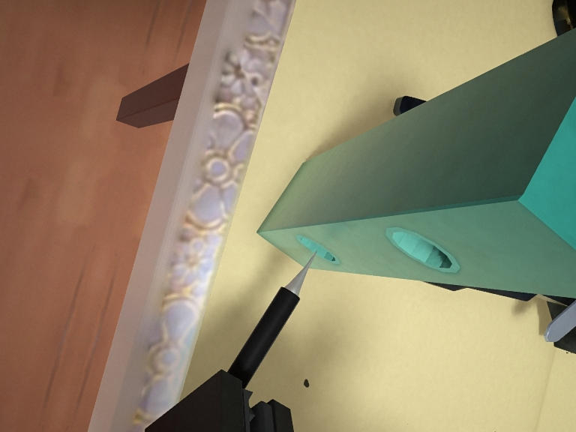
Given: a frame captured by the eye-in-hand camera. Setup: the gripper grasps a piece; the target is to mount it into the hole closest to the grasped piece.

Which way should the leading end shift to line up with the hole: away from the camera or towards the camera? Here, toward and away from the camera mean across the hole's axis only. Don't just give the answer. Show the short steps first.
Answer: Leading end at [317, 250], hole at [317, 249]
Gap along the axis ≈ 0.8 mm
Pushed straight in, it lands at [318, 247]
Its miss has a component of 2.2 px towards the camera
Scale that way ≈ 0.72 px/mm
Offset = 2.2 / 0.72 = 3.1 mm
So: away
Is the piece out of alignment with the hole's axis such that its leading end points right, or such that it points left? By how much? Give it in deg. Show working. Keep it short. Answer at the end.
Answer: Leading end at [317, 250]
30 mm back along its center line: [259, 343]
If it were straight, that would be at [258, 342]
The difference has a component of 0.7 px right
At about 3.74 px/mm, that's 0.7 / 3.74 = 0.2 mm
Its back end leans asin(0.2 / 30) = 0° that way
So: 0°
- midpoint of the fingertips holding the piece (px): [218, 422]
